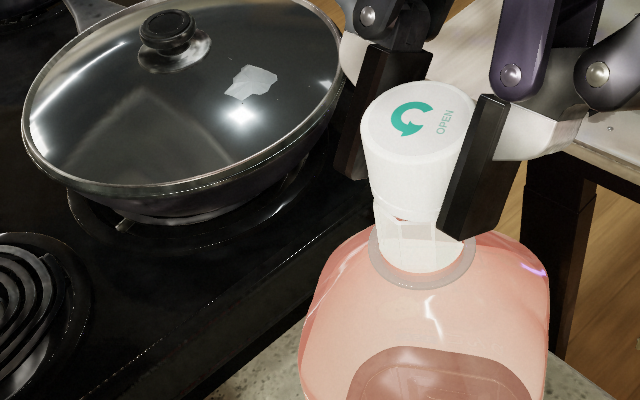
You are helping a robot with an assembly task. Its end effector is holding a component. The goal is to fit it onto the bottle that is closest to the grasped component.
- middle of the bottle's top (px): (417, 192)
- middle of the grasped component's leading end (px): (425, 177)
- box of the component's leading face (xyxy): [370, 137, 482, 222]
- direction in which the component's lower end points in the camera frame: [0.20, 0.63, 0.75]
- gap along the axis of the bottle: 4.3 mm
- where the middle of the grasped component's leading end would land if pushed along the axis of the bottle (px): (426, 188)

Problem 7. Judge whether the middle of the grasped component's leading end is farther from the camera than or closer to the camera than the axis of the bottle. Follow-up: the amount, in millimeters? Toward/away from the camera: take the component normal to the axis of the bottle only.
farther, 1.3 mm

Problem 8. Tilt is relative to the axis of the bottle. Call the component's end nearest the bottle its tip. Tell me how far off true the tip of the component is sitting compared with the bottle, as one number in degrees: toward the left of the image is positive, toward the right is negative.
-2°

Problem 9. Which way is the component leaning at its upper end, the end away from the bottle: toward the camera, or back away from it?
Toward the camera

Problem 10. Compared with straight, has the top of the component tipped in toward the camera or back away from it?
It has tipped 3 degrees in toward the camera.
